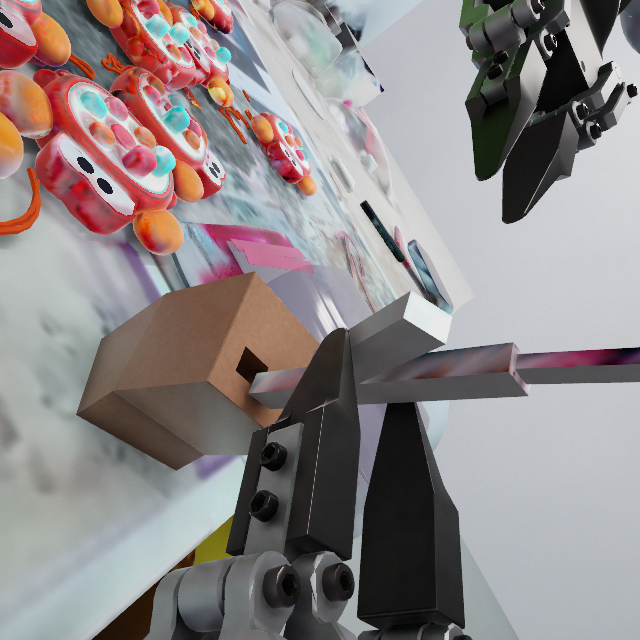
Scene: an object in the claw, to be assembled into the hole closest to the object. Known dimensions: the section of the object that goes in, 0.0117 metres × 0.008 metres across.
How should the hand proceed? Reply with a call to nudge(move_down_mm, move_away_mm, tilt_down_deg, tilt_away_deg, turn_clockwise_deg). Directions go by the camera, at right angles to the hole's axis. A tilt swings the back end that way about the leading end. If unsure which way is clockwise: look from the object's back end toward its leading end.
nudge(-7.9, -1.4, 0, 8, 1)
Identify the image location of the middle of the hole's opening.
(252, 369)
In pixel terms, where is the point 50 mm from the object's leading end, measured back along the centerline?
(379, 383)
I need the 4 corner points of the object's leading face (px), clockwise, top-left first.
(256, 373), (277, 389), (269, 409), (248, 393)
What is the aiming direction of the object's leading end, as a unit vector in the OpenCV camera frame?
[-0.73, 0.13, 0.67]
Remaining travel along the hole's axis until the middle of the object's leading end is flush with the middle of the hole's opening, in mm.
3 mm
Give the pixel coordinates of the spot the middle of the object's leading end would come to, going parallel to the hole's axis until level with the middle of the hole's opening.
(257, 391)
